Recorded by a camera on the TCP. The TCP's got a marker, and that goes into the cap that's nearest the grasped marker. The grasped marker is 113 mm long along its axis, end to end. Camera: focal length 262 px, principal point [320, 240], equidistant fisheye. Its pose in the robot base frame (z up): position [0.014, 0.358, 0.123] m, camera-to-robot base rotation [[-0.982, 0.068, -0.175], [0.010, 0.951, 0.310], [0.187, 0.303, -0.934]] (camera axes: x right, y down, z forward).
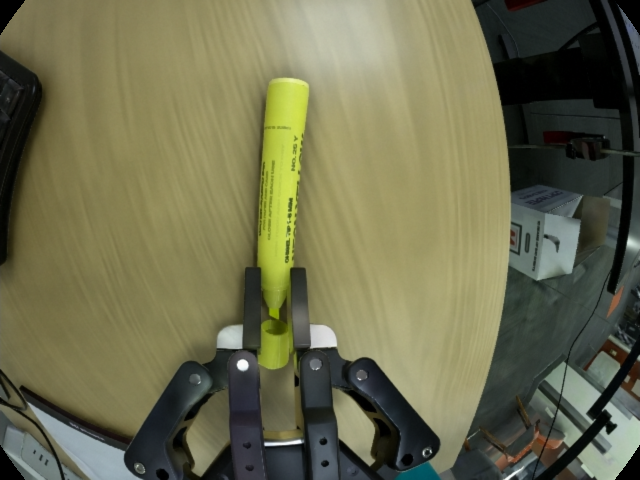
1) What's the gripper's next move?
Swing the marker's back end 4° right, pivoting on its leading end. Then guide it straight in.

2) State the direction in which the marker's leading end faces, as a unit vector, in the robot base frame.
[0.11, 0.99, 0.02]

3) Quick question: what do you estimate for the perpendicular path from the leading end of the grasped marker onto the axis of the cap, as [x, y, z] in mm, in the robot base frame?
[0.1, 0.0, -0.1]

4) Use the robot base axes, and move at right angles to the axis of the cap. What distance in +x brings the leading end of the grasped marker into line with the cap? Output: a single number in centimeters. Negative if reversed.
0.01

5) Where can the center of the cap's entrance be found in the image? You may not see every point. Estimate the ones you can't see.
[274, 327]

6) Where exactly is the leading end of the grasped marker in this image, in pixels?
[275, 318]

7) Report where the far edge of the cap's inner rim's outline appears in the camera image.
[275, 320]

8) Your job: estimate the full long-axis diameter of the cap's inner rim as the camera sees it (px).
25

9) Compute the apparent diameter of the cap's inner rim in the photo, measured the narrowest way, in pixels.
14

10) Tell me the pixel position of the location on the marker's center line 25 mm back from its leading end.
[277, 274]

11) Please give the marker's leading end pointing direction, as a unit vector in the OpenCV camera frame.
[-0.09, 0.96, 0.27]

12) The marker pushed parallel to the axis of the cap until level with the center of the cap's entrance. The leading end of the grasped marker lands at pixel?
[275, 327]
